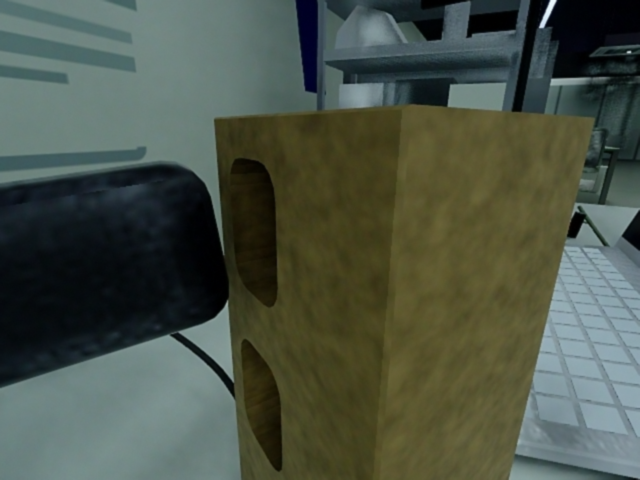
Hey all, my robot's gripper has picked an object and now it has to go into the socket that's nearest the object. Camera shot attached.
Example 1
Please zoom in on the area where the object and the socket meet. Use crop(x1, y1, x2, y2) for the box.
crop(0, 70, 390, 460)
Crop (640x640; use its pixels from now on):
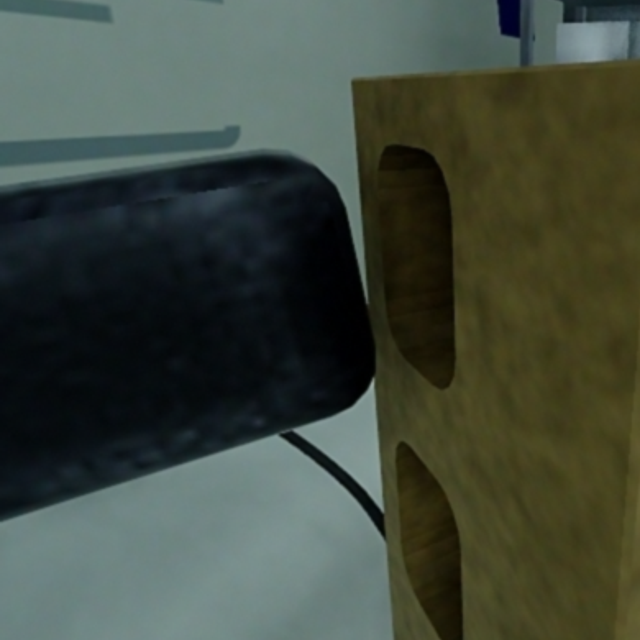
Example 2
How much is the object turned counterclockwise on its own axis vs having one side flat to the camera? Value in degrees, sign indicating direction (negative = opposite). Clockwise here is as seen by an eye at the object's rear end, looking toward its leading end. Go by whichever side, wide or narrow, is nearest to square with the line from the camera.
-17
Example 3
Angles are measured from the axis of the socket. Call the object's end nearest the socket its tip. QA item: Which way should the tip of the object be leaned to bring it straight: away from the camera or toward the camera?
The tip should be leaned 10° away from the camera.
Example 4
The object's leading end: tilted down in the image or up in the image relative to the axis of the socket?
Up
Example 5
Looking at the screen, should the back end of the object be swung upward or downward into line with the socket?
upward
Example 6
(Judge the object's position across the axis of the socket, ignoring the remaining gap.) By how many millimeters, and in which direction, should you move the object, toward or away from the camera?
2 mm away from the camera
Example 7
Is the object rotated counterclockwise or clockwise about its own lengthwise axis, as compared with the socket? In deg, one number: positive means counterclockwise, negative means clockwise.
+1
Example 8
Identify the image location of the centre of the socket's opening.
(413, 266)
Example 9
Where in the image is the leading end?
(355, 268)
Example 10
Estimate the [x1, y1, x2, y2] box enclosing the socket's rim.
[377, 144, 455, 390]
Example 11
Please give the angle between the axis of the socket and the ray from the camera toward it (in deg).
68°
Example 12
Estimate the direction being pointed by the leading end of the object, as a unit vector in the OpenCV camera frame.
[0.90, -0.24, 0.37]
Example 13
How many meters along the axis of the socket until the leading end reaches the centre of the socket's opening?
0.010 m
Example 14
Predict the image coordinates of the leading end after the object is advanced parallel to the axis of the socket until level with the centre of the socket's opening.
(416, 259)
